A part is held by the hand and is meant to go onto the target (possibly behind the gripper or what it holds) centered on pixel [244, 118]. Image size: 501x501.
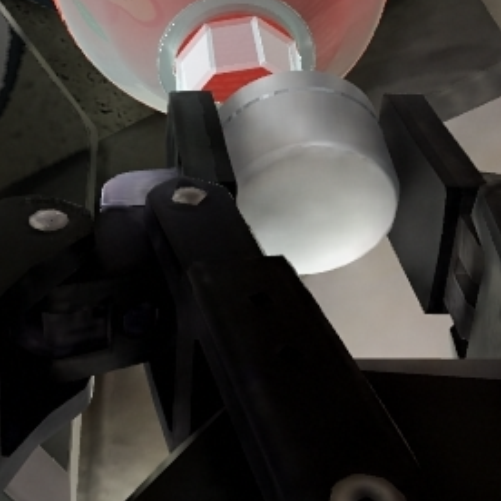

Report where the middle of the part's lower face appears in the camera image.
(291, 138)
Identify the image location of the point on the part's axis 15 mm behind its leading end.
(305, 195)
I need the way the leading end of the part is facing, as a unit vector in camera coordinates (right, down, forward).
[-0.04, -0.62, 0.78]
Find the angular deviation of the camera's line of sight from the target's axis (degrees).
34
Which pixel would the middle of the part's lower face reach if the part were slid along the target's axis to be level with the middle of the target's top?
(286, 117)
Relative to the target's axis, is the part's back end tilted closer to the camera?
No
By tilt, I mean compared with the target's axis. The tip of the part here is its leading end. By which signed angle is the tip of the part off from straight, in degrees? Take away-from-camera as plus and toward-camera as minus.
-5°
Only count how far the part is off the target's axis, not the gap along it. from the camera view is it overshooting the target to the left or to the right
to the right
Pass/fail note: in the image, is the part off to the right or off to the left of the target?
Off to the right
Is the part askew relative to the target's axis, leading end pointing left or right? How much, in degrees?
1° left
